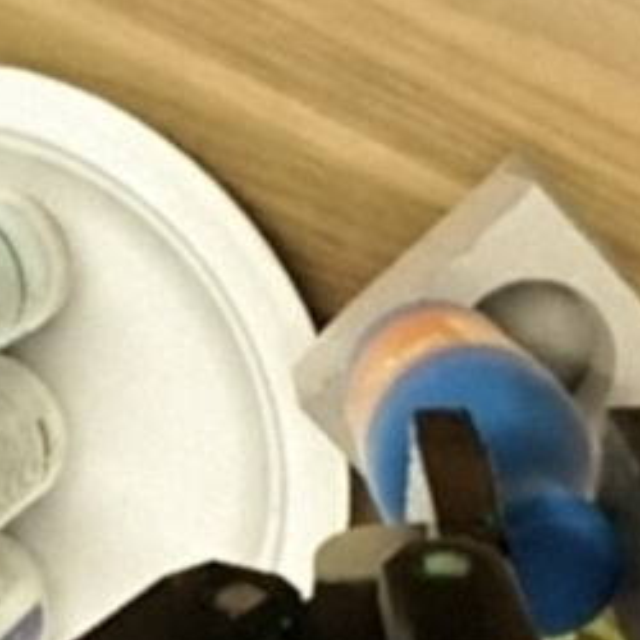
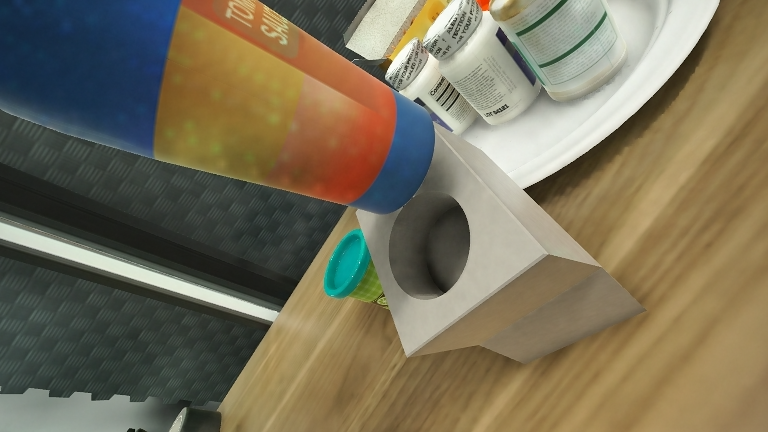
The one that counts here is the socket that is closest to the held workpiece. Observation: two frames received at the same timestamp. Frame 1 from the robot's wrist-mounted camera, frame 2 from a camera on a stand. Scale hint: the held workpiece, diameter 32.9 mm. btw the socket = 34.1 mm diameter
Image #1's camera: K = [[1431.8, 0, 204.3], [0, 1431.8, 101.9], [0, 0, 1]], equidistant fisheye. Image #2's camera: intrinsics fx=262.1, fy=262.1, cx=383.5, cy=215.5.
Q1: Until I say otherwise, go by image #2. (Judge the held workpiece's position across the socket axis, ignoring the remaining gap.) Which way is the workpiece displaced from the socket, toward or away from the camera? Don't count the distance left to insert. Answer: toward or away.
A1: away

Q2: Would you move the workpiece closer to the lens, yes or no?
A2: Yes

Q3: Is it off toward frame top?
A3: Yes
